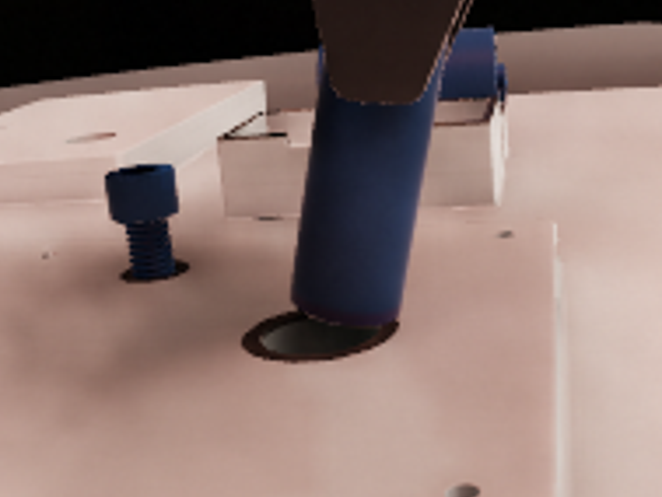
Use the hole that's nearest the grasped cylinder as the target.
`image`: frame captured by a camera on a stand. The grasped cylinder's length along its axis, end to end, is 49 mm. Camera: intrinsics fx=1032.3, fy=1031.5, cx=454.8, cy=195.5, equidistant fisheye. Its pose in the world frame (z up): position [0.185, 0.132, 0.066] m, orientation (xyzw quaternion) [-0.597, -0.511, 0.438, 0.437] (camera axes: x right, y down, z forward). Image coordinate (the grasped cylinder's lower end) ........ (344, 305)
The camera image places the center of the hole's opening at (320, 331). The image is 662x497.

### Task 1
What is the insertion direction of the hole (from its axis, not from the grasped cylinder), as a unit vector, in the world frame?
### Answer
[0.00, 0.00, -1.00]
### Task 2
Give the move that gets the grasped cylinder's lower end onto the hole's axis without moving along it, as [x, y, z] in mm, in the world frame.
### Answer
[2.9, -3.7, 0.0]
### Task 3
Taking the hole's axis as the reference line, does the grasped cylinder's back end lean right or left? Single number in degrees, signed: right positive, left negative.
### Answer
14
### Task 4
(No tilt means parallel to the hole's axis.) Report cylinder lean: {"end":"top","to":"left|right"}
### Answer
{"end":"top","to":"right"}
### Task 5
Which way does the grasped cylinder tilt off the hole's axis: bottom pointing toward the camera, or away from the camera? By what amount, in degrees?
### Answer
Away, 4°
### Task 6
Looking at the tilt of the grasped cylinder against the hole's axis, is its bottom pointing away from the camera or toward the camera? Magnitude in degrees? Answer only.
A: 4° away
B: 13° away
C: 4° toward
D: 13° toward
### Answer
A
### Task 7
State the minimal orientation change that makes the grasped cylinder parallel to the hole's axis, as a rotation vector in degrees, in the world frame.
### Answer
[14, -3, 0]
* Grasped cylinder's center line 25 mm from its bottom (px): (371, 135)
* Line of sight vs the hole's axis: 70°
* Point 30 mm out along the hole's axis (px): (296, 120)
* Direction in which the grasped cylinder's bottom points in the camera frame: [-0.17, 0.95, 0.26]
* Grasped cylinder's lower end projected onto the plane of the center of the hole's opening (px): (346, 322)
